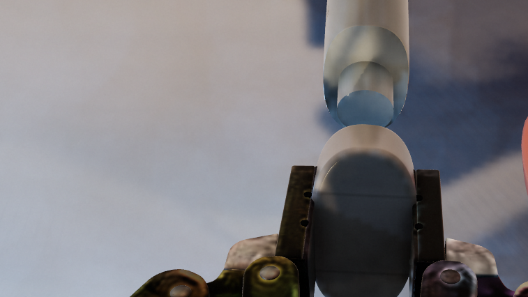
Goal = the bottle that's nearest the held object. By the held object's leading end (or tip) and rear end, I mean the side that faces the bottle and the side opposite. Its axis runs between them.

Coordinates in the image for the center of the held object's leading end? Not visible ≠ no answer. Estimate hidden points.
(363, 203)

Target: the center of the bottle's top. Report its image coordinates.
(365, 111)

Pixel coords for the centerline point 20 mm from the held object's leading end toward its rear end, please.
(362, 233)

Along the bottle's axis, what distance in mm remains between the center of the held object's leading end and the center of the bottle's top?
41 mm

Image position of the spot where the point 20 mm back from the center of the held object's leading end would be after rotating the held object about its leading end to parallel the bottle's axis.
(361, 262)

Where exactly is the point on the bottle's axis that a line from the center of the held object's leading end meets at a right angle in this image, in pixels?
(361, 211)

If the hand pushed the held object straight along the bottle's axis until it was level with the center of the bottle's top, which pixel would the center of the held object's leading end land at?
(366, 103)

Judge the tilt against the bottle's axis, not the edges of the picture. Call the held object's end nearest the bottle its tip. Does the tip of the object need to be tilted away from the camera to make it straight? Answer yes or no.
no

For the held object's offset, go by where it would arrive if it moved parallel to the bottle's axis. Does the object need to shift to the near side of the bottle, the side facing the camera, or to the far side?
far

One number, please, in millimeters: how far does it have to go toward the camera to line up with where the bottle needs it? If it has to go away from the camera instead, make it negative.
-4 mm

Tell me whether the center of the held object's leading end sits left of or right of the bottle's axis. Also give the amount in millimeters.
0 mm
